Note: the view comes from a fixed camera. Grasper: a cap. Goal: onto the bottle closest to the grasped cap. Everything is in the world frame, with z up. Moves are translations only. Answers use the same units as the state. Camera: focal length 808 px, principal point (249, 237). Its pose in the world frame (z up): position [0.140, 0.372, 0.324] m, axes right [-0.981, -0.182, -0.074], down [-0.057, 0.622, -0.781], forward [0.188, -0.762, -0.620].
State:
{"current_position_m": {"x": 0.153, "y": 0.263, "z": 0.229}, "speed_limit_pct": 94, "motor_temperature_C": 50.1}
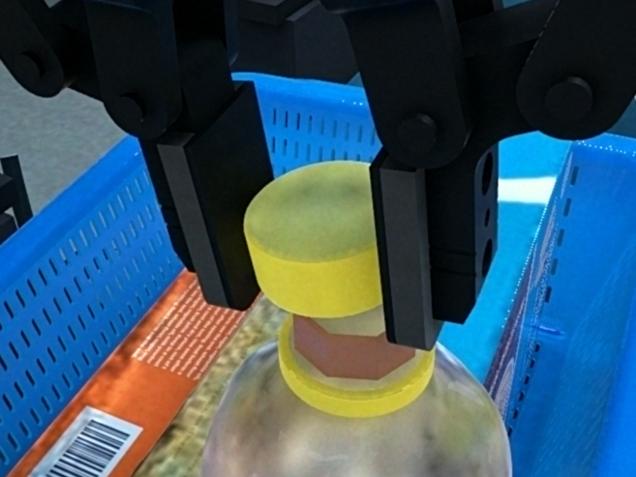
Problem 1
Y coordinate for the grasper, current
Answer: 0.263 m
